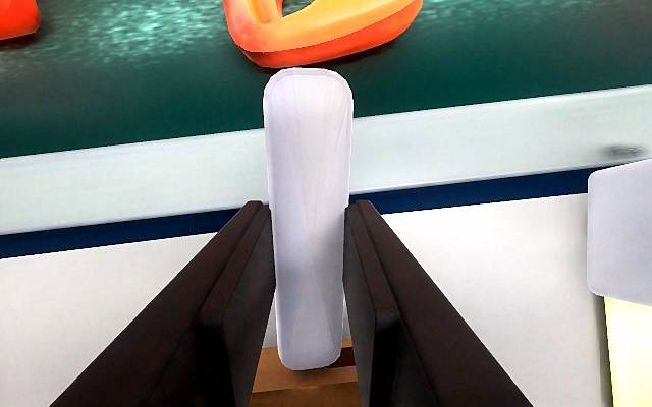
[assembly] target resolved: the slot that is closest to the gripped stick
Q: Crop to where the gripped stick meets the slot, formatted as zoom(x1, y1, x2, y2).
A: zoom(140, 107, 440, 407)
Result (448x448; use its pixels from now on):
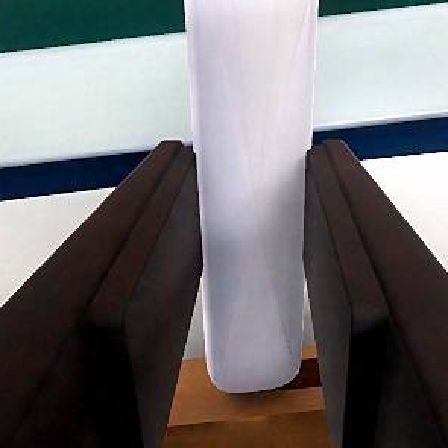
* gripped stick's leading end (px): [254, 381]
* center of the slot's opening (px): [320, 371]
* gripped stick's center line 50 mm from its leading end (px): [253, 176]
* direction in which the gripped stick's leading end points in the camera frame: [-0.01, 0.94, 0.34]
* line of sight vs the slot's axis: 51.2°
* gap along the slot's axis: 1 mm
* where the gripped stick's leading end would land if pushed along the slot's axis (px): [255, 386]
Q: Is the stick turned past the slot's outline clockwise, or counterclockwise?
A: counterclockwise
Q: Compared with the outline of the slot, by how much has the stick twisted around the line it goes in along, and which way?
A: Anticlockwise, 7.6°.
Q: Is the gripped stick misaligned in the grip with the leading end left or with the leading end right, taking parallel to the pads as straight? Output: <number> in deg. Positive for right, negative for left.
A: -0.6
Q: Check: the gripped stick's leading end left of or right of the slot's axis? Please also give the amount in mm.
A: left, 15 mm
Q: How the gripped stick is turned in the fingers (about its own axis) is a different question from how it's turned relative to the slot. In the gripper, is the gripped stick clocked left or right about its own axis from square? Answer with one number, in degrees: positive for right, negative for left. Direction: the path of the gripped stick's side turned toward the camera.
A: 6.8
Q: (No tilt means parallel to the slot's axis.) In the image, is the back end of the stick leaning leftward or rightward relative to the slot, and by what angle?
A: Rightward, 6.6°
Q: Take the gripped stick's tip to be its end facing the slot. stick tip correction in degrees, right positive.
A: 6.6
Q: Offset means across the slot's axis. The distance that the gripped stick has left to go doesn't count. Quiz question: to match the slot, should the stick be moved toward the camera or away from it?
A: Away from it
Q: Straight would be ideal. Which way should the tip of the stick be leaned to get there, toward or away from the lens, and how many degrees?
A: Toward the lens, 11.7°
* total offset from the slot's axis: 15 mm
